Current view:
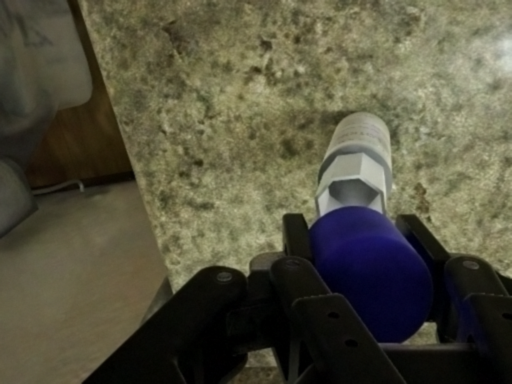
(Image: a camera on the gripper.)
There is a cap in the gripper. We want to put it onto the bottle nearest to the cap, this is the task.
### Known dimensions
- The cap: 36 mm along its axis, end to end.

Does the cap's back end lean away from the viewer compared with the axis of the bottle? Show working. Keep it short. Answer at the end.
Leading end at [351, 254]
30 mm back along its center line: [371, 294]
If it were straight, that would be at [346, 303]
The difference has a component of 11.0 px toward the viewer
At about 2.91 px/mm, that's 11.0 / 2.91 = 3.8 mm
Its back end leans asin(3.8 / 30) = 7° that way, so its leading end points away from the viewer
=> no
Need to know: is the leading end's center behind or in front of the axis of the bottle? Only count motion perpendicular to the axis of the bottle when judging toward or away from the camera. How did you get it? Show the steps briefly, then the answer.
Leading end at [351, 254], bottle at [349, 208]
Gap along the axis ≈ 33.2 mm
Pushed straight on, it lands at [355, 217]
Its miss has a component of 8.0 px away from the viewer
Scale that way ≈ 2.2 px/mm
Offset = 8.0 / 2.2 = 3.6 mm
=> behind
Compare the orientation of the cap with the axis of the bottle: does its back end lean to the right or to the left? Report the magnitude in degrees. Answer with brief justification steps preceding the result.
Leading end at [351, 254]
30 mm back along its center line: [371, 294]
If it were straight, that would be at [346, 303]
The difference has a component of 23.9 px to the right
At about 3.53 px/mm, that's 23.9 / 3.53 = 6.8 mm
Its back end leans asin(6.8 / 30) = 13° that way, so its leading end points to the left
=> 13 degrees right
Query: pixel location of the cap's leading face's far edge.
[346, 301]
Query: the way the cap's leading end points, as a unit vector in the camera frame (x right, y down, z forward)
[0.01, -0.25, 0.97]
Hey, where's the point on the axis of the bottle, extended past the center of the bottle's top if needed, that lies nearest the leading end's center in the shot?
[344, 244]
